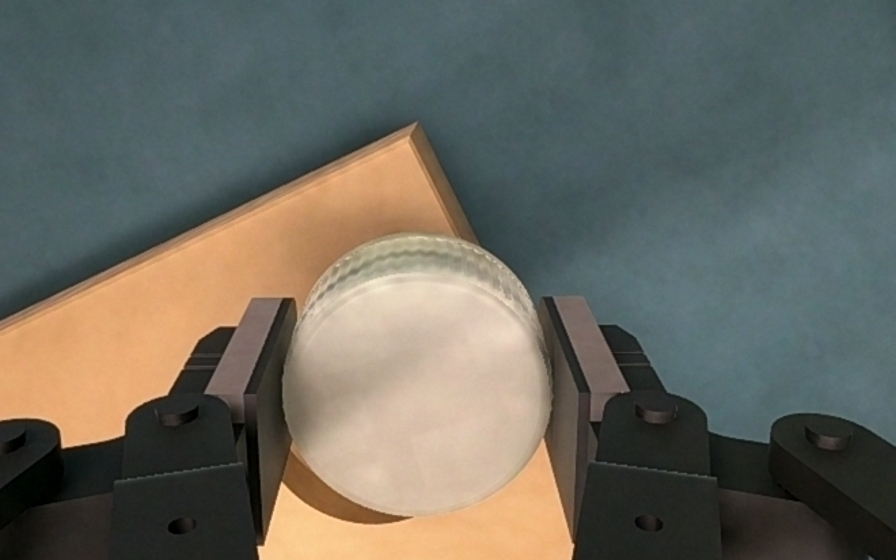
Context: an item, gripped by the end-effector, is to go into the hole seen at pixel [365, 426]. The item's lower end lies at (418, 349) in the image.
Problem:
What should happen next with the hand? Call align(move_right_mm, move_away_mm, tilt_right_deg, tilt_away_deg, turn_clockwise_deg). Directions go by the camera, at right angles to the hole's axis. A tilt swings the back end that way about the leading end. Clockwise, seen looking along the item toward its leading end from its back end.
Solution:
align(-5.5, 29.6, -4, 1, 0)
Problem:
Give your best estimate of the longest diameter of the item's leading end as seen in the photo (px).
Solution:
246 px
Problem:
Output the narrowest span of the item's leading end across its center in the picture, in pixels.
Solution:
228 px
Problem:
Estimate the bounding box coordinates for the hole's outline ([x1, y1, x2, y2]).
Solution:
[258, 323, 475, 524]
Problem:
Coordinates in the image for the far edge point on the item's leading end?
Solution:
(388, 457)
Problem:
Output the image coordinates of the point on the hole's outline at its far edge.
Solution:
(340, 519)
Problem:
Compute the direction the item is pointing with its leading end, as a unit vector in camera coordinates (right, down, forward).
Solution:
[0.00, -0.23, 0.97]
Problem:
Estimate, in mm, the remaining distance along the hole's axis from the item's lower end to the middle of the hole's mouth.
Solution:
23.8 mm
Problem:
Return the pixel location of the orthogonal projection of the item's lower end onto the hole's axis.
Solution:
(345, 492)
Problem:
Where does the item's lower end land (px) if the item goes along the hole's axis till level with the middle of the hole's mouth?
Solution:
(430, 300)
